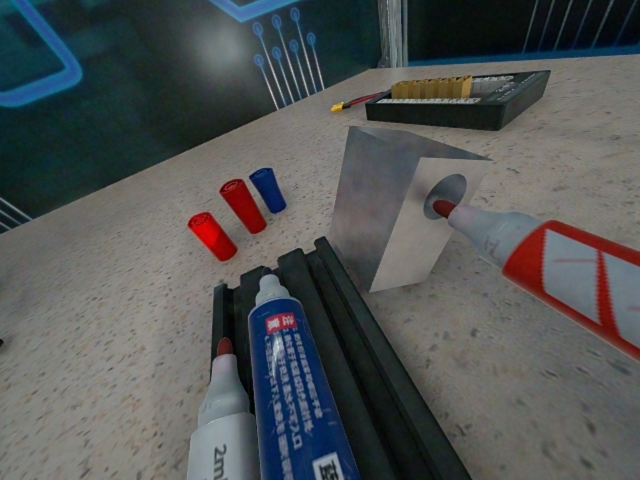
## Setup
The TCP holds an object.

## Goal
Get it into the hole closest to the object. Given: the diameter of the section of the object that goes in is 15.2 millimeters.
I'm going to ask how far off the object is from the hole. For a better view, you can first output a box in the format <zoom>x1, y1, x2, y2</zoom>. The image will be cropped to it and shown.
<zoom>320, 20, 640, 340</zoom>
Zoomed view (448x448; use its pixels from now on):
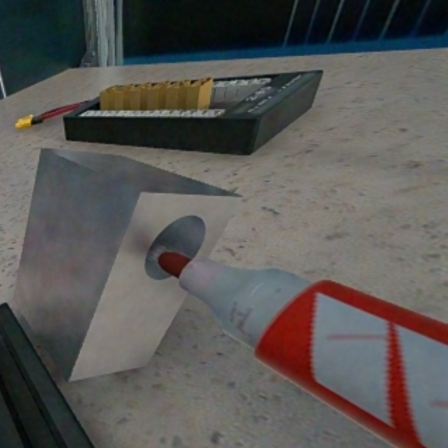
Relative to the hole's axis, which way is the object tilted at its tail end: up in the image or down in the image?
Up
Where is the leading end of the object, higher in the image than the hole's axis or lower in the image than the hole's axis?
Lower
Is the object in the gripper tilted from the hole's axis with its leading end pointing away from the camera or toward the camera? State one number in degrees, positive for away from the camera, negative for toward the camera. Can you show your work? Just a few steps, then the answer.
If it were straight, the object would be seen about 54° from end-on
It's seen about 56° from end-on
Its tail end leans 56 - 54 = 2° away from the camera, so its leading end points toward the camera
Answer: -2
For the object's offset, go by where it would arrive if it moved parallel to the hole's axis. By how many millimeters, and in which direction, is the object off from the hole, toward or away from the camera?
5.0 mm toward the camera
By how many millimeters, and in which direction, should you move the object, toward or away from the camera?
5.0 mm away from the camera
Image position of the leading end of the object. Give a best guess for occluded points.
[159, 256]
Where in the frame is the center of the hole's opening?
[175, 249]
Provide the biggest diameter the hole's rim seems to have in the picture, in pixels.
78 px
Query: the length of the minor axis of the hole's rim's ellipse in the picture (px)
42 px
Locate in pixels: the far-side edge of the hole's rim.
[192, 260]
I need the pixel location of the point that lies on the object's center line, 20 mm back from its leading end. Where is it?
[250, 302]
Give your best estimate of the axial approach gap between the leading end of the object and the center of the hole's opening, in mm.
1.5 mm
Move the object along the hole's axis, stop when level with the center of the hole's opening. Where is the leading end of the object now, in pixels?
[154, 253]
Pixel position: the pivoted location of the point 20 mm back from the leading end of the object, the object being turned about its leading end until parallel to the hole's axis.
[242, 308]
